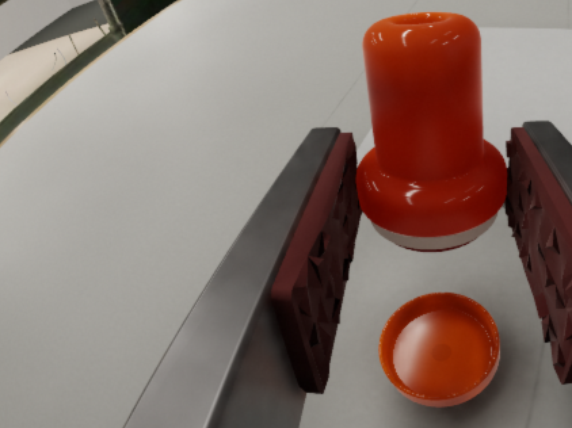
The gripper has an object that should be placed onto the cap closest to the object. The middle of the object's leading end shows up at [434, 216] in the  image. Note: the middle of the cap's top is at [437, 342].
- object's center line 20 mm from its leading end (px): [426, 114]
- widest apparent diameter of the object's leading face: 121 px
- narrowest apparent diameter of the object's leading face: 72 px
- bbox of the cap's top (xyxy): [377, 291, 499, 399]
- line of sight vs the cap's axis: 24°
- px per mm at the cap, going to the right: 4.9
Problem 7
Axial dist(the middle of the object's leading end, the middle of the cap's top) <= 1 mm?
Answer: no
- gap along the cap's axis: 24.3 mm
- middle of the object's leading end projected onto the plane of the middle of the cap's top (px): [449, 283]
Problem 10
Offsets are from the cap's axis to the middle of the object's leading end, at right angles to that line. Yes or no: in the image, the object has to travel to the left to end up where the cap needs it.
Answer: Yes
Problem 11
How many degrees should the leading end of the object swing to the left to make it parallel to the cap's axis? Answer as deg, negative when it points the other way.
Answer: -8
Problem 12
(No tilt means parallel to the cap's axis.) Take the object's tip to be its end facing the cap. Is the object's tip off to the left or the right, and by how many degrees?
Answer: The left, 8°
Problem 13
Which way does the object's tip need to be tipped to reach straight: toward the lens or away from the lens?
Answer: Away from the lens, by 12°.
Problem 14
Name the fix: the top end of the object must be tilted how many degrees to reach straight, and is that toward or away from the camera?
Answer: 12 degrees toward the camera
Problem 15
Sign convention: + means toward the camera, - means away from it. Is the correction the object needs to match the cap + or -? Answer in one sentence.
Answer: The correction is +.
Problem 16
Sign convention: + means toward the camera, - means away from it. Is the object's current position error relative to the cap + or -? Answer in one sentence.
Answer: The error is -.
